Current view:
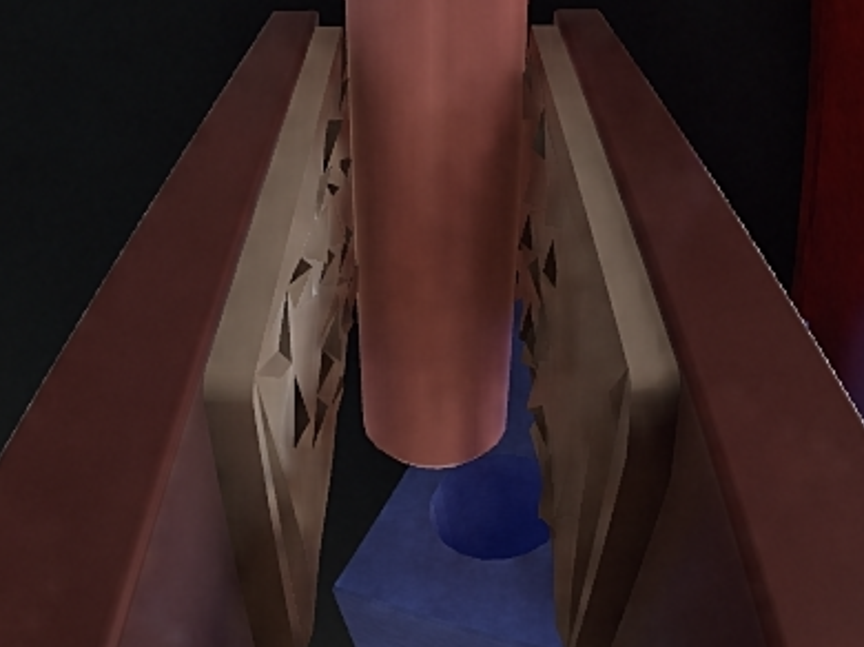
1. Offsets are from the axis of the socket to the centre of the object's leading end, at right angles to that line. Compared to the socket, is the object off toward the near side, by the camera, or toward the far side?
Toward the near side, 2.0 mm.

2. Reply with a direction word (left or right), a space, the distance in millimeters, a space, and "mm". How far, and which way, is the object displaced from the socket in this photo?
left 4.8 mm

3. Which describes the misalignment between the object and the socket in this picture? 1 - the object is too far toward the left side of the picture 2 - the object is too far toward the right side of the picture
1

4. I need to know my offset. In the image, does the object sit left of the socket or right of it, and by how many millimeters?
Left of it, 4.8 mm

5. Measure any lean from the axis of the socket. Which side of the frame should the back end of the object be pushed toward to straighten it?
Left

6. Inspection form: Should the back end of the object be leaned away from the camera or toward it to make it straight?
The back end should be leaned 6° toward the camera.
